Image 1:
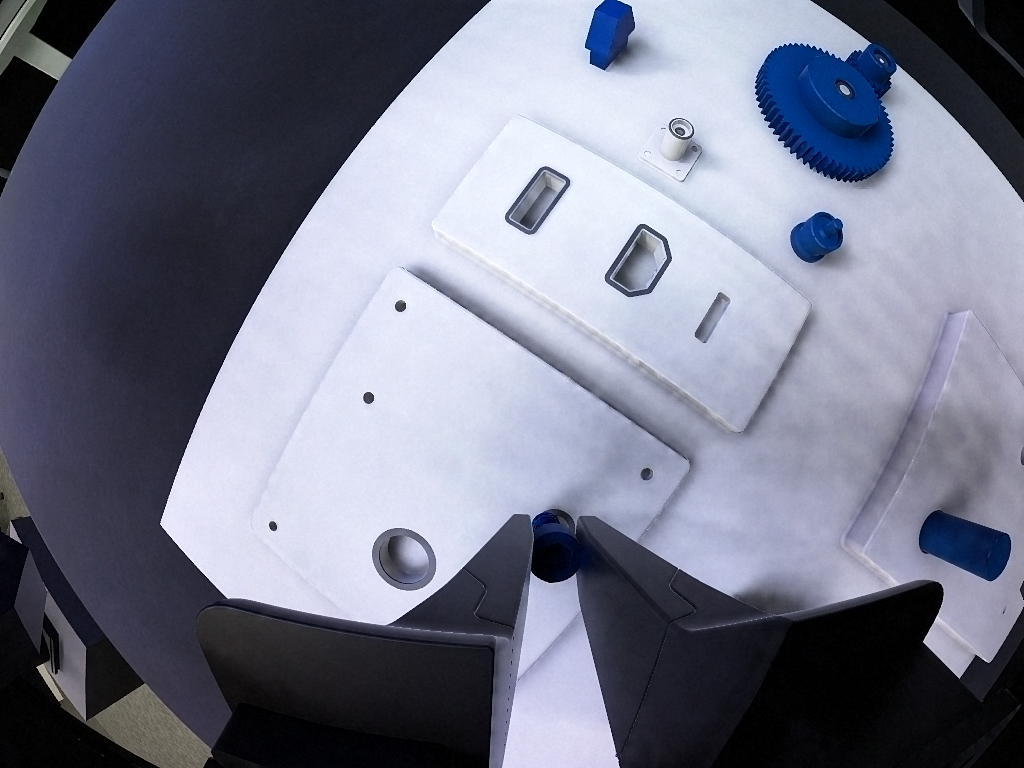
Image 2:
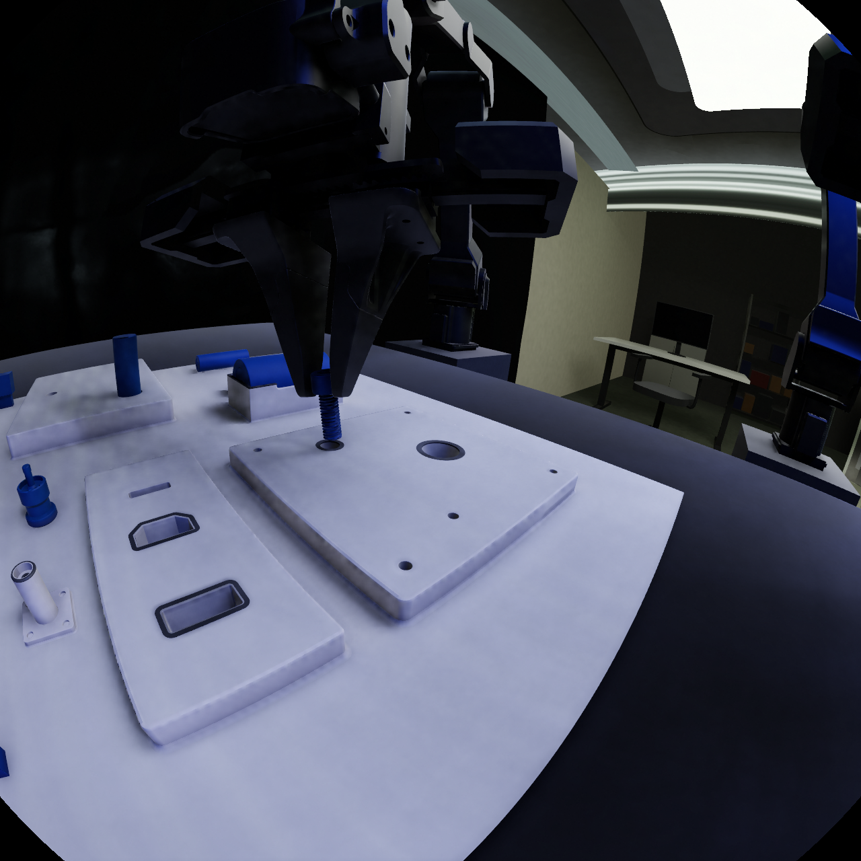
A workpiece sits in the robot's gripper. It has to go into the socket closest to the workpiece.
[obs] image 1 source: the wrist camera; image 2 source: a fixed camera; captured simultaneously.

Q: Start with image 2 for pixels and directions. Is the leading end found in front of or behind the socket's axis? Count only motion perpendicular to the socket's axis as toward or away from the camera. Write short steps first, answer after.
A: Image 2: leading end at (332, 437), socket at (329, 444)
Image 1: leading end at (545, 525), socket at (554, 529)
Let g be the gap along the axis, d the offset away from image 2's camera, and s the offset to the right in image 2
s ≈ 1.3 mm
In image 2 it looks 3.2 mm out along the axis: 0.92 g + 0.4 d = 3.2
In image 1 it looks -1.0 mm out along the axis: 0.31 g + 0.87 d + 0.38 s = -1.0
Solving: g = 5.0 mm, d = -3.5 mm
So: In front

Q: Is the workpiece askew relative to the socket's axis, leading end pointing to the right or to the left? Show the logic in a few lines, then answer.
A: Leading end at (332, 437)
20 mm back along its center line: (327, 392)
If it were straight, that would be at (333, 391)
The difference has a component of 5.9 px to the left
At about 2.43 px/mm, that's 5.9 / 2.43 = 2.4 mm
Its back end leans asin(2.4 / 20) = 7° that way, so its leading end points to the right
So: Right
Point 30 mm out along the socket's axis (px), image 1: (551, 567)
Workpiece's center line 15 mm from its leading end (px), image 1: (550, 540)
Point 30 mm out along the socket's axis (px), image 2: (330, 378)
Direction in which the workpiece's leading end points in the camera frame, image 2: [0.02, 0.93, 0.37]
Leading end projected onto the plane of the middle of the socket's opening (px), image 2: (332, 448)
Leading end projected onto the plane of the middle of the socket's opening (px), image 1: (545, 520)
